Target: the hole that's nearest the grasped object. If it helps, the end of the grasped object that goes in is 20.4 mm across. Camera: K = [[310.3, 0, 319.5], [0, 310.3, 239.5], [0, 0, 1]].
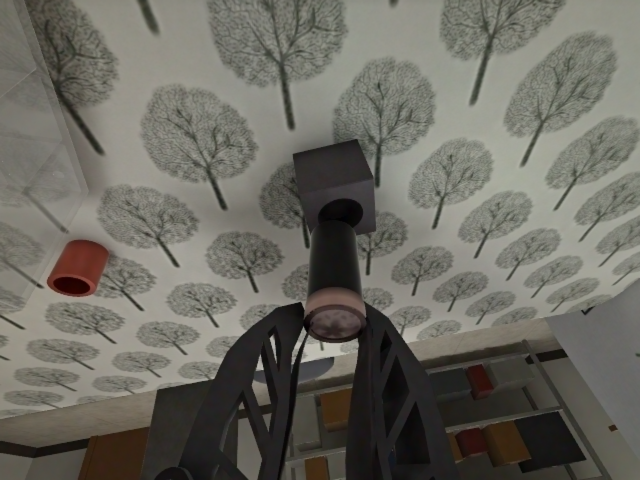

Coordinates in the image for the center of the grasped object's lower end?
[333, 238]
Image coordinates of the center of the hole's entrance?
[340, 216]
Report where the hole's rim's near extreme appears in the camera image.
[336, 199]
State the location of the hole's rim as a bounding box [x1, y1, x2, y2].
[317, 198, 363, 232]
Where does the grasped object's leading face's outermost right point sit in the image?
[355, 234]
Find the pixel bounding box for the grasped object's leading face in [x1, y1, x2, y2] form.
[310, 220, 356, 255]
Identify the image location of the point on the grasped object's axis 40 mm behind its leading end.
[334, 311]
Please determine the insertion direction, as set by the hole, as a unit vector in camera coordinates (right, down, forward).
[-0.14, -0.73, 0.66]
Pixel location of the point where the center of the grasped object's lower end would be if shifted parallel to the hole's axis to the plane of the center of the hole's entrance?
[328, 217]
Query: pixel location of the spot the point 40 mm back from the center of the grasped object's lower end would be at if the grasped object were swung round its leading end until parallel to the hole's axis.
[352, 319]
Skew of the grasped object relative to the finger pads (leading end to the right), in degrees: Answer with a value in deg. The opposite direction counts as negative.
0
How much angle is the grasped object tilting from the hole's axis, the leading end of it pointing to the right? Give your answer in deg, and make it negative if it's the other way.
7
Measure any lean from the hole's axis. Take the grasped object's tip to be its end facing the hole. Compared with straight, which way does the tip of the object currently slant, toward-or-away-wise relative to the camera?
Away from the camera
